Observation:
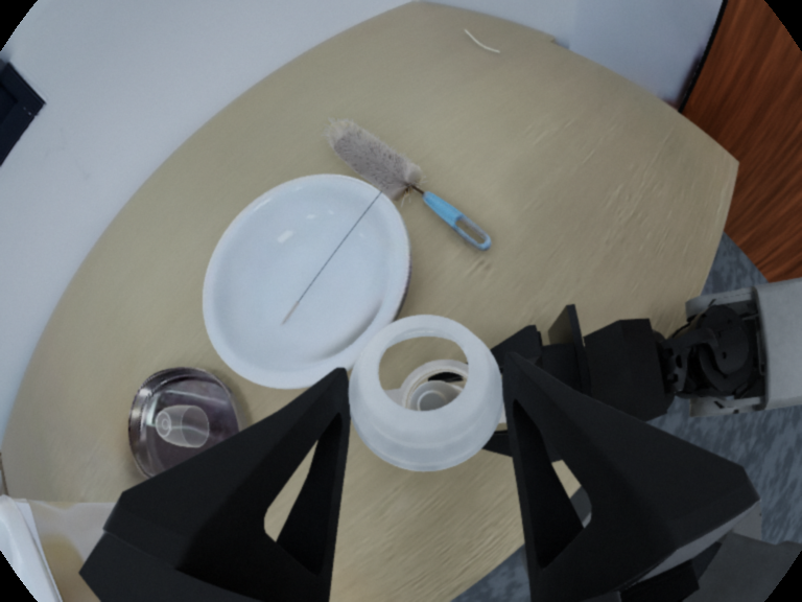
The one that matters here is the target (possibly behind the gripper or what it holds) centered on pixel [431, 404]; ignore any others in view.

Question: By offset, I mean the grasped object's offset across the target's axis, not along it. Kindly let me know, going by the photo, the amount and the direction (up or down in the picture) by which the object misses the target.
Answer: Up, 2.4 mm
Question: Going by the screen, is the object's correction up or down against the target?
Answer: The correction is down on the screen.
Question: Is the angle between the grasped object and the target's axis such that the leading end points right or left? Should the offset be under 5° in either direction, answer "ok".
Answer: ok
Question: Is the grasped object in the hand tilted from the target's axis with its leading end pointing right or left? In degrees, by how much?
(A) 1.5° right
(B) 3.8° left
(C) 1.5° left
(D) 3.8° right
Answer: B
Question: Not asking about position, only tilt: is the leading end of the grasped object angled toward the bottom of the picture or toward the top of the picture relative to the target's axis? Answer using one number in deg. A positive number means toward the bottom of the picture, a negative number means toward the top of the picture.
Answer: 15.8
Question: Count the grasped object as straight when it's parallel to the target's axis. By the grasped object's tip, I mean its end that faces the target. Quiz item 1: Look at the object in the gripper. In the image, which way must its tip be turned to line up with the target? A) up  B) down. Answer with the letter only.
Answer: A
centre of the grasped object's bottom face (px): [425, 395]
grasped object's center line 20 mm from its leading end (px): [423, 372]
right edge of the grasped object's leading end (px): [501, 393]
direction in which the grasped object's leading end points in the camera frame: [0.10, 0.59, 0.80]
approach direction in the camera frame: [0.17, 0.34, 0.92]
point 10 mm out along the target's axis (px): [429, 403]
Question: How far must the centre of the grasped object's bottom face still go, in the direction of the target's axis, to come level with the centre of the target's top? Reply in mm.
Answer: Hard to tell from nearly end-on: about 9 to 23 mm. A look from the side would help.
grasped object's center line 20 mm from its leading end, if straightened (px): [419, 391]
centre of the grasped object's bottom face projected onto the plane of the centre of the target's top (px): [430, 398]
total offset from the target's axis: 2.5 mm
